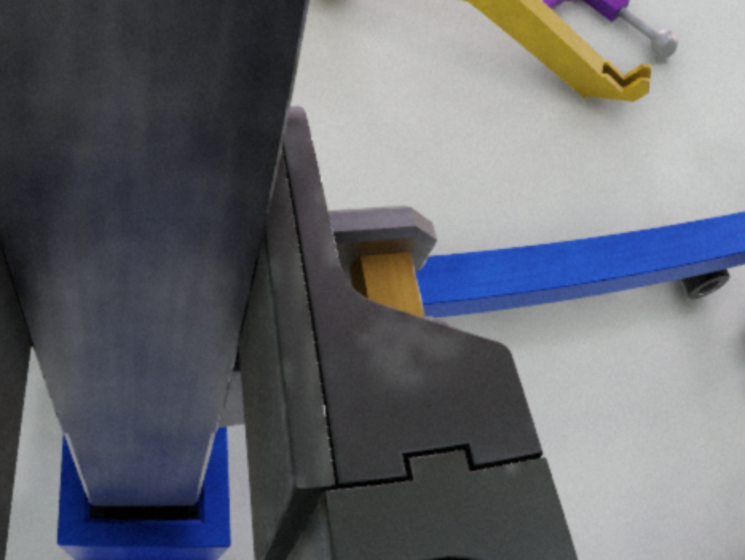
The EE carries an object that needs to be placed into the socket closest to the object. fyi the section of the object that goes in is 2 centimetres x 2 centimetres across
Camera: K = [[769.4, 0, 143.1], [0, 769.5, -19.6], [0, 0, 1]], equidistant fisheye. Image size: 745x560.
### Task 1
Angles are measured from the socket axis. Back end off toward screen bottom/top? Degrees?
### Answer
Toward screen top, 2°
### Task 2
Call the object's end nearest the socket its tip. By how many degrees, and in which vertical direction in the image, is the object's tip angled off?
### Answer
2° down
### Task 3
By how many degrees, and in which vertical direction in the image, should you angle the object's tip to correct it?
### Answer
2° up
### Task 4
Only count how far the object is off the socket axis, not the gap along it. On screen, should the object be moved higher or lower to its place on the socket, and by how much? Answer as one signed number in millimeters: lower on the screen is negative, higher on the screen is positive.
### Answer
-2.0 mm
